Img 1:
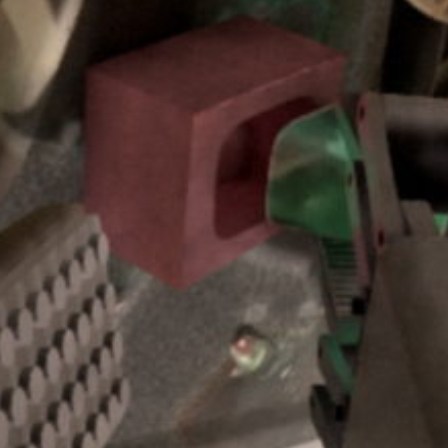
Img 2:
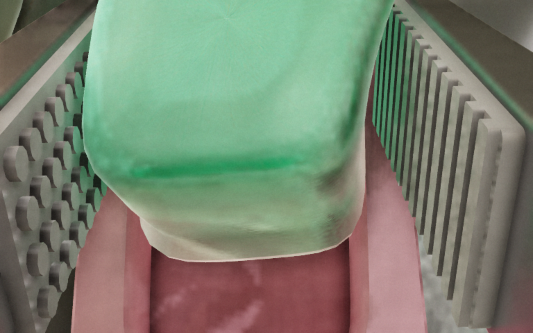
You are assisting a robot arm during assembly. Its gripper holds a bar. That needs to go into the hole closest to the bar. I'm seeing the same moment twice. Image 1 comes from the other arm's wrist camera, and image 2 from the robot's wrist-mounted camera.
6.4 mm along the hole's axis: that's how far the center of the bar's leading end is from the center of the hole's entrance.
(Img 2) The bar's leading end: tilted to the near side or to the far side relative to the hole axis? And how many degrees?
3 degrees to the far side
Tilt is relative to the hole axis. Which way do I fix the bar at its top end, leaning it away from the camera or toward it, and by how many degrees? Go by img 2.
Away from the camera, 3°
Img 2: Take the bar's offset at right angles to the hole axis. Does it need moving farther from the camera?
No.
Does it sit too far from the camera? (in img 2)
Yes.
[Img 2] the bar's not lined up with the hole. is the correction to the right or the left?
to the left
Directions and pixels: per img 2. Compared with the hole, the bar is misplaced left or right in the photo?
Right
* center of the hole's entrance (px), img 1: [265, 168]
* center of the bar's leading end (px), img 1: [313, 161]
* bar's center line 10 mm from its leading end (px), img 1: [336, 173]
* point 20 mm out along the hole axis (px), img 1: [314, 191]
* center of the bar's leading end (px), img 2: [253, 131]
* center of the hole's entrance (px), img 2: [248, 237]
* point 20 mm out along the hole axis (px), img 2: [244, 209]
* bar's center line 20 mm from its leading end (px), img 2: [251, 88]
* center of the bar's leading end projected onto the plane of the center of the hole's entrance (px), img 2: [253, 144]
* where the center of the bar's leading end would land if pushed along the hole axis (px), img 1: [298, 154]
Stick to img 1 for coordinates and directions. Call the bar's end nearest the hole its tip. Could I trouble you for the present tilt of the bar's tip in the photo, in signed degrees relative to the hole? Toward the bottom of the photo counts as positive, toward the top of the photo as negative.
-2°
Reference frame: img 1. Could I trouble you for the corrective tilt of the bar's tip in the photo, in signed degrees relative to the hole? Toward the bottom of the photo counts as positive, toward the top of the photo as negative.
+2°
